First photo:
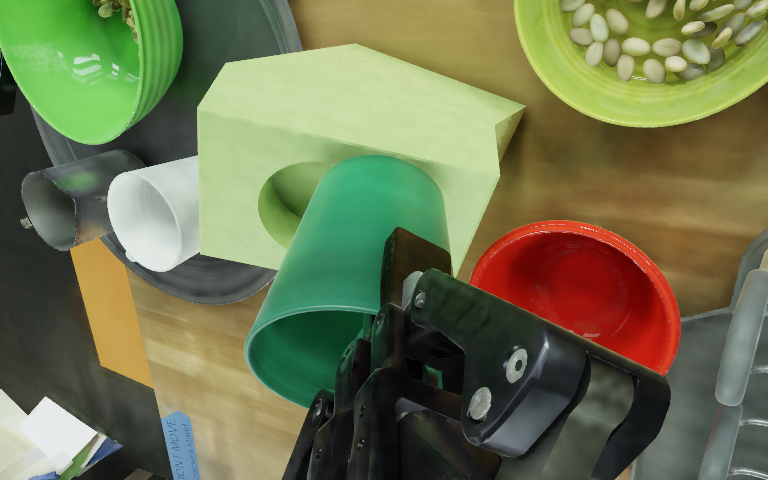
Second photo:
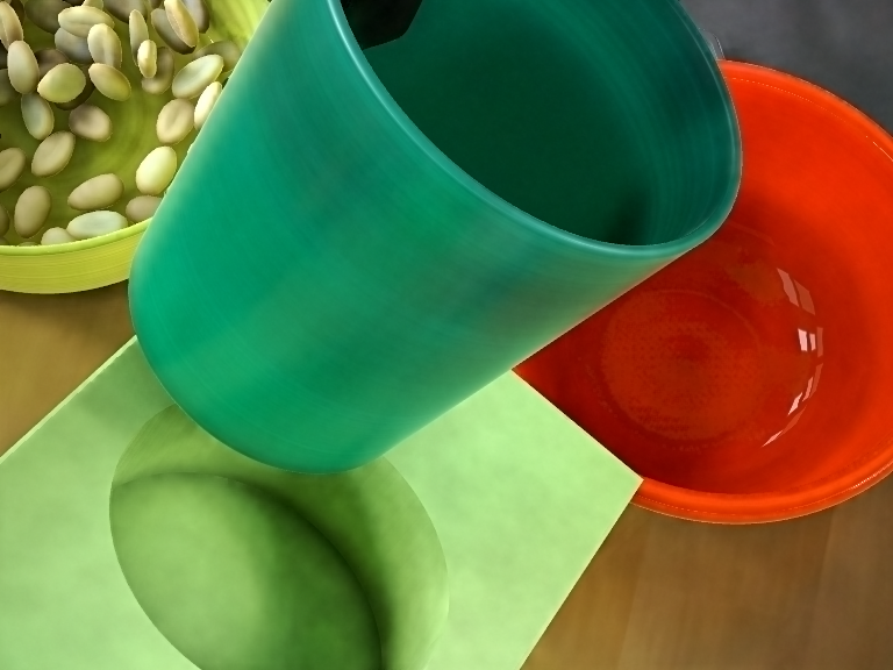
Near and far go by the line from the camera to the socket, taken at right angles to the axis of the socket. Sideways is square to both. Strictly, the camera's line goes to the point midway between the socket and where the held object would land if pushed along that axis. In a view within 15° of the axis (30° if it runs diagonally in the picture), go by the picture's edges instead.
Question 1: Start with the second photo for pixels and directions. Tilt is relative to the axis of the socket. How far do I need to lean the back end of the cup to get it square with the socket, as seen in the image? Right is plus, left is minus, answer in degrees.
-5°
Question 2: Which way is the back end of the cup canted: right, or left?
It's canted right.
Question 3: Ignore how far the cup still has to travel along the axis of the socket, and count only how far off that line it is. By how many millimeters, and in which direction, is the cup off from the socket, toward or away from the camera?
25.6 mm away from the camera
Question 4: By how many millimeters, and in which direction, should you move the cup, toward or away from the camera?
25.6 mm toward the camera
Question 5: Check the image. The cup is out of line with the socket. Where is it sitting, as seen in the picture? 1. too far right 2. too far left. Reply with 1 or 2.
2
